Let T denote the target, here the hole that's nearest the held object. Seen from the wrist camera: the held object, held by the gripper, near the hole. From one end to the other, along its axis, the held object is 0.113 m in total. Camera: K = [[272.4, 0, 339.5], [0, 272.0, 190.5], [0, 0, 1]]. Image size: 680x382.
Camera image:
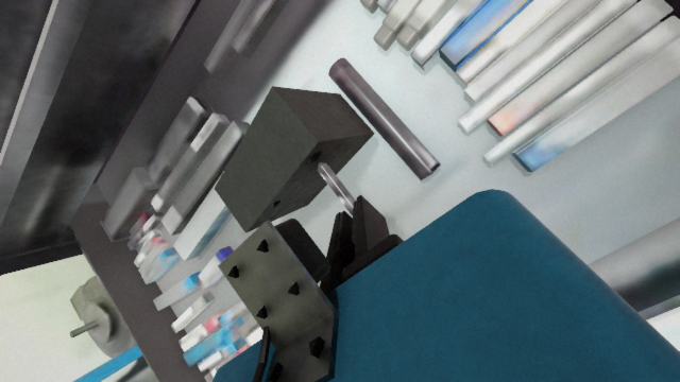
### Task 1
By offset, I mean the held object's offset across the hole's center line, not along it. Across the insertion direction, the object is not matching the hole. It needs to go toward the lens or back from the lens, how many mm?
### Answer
Toward the lens, 9.7 mm.
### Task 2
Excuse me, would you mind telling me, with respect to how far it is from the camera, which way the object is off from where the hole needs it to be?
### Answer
Too far from the camera
